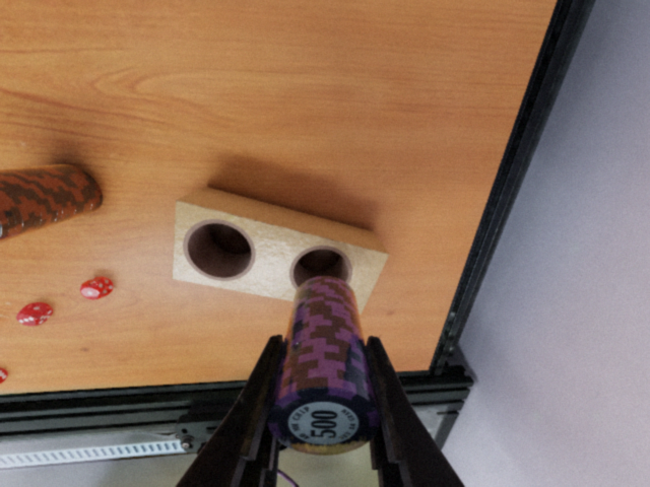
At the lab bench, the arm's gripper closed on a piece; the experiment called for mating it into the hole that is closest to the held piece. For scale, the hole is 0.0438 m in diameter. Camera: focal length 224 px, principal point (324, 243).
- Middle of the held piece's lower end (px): (324, 302)
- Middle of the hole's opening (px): (321, 274)
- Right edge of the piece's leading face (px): (356, 299)
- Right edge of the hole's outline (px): (348, 270)
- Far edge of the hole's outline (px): (324, 296)
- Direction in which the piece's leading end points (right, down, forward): [0.01, -0.39, 0.92]
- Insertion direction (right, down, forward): [-0.09, -0.41, 0.91]
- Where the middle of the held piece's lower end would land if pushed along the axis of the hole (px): (320, 272)
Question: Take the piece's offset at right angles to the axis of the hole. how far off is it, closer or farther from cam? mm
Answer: closer, 2 mm
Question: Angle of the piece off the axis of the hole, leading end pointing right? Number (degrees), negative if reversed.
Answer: 5
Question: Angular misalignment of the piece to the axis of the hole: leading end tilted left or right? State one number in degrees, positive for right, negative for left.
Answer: 5
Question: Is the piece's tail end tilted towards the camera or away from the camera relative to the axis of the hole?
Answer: Towards
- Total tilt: 6 degrees
